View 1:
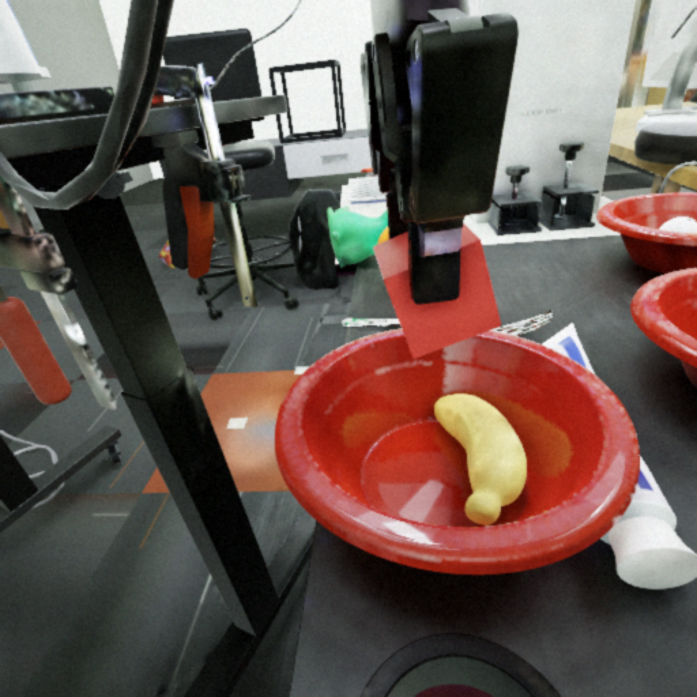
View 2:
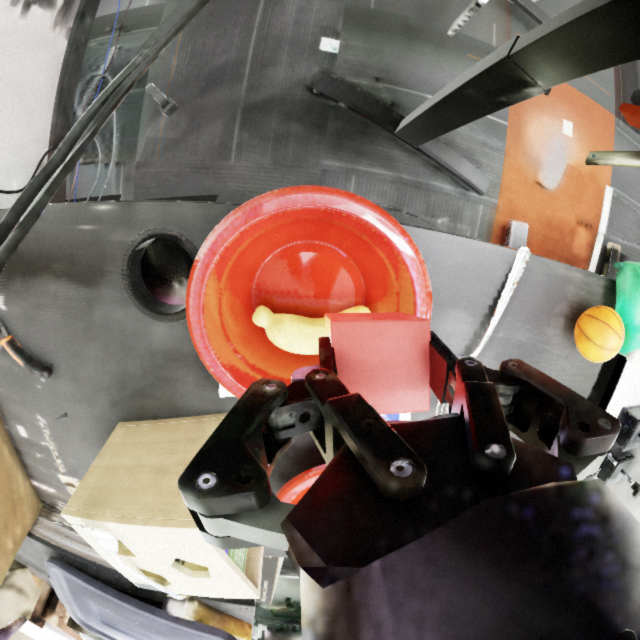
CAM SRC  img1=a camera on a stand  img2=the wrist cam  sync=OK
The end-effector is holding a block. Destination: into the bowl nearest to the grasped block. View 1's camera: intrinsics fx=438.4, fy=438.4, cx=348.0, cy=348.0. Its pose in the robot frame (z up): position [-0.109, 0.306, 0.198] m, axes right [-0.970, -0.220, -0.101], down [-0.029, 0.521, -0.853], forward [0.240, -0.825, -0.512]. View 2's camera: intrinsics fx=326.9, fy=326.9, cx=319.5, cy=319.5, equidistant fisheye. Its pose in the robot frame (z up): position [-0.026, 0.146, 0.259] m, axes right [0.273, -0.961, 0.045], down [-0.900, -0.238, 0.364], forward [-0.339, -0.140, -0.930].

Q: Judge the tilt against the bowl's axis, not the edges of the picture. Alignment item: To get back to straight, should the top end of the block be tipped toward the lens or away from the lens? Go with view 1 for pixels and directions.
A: The top end should be tipped 4° away from the lens.

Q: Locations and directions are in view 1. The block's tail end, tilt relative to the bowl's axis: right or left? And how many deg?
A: left, 14°

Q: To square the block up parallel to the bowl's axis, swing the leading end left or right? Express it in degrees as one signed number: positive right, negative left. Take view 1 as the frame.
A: -14

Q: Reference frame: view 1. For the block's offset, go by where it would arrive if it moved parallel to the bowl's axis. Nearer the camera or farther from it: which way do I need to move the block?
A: Nearer the camera.

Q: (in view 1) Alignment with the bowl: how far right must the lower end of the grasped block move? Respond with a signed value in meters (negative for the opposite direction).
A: -0.0001
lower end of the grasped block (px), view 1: (445, 321)
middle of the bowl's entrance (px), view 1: (444, 403)
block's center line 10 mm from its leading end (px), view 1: (441, 305)
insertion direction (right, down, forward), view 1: [0.10, 0.85, 0.51]
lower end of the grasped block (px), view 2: (365, 350)
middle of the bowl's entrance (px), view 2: (309, 320)
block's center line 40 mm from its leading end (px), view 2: (379, 366)
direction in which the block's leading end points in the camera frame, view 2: [-0.03, -0.11, 0.99]
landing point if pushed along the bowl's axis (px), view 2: (358, 331)
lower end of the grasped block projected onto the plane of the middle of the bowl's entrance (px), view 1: (445, 365)

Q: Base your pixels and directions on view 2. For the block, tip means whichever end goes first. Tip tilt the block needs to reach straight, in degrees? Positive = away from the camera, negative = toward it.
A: -15°
